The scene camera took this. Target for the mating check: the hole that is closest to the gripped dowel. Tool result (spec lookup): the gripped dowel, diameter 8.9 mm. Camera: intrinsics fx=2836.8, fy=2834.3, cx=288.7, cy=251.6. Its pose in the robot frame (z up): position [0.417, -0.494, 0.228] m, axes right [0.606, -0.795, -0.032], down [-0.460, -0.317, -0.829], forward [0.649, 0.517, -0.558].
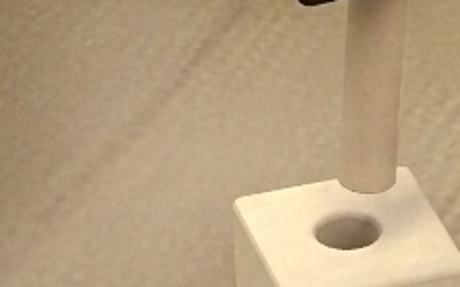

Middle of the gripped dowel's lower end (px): (366, 180)
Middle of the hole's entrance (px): (347, 228)
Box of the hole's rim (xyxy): [313, 210, 381, 247]
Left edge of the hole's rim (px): (313, 229)
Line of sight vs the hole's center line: 57°
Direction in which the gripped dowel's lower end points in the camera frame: [-0.05, 0.85, 0.52]

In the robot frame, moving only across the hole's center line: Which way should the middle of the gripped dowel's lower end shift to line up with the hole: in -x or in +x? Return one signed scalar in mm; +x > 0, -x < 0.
-0.4

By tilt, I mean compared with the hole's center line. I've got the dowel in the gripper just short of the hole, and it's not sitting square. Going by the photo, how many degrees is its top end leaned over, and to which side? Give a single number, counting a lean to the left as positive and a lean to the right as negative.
-4°

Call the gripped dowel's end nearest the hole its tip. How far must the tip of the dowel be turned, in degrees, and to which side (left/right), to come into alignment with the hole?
4 degrees, right

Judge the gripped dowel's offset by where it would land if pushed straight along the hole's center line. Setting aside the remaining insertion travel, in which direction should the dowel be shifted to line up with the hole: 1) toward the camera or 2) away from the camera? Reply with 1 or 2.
2

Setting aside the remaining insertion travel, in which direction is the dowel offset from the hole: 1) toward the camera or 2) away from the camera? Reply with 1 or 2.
1

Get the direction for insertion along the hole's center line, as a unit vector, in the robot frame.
[0.00, 0.00, -1.00]

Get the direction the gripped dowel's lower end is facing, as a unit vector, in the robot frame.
[-0.08, 0.04, -1.00]

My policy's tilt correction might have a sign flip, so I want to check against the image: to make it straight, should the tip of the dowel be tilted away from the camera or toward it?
The tip should be tilted away from the camera.
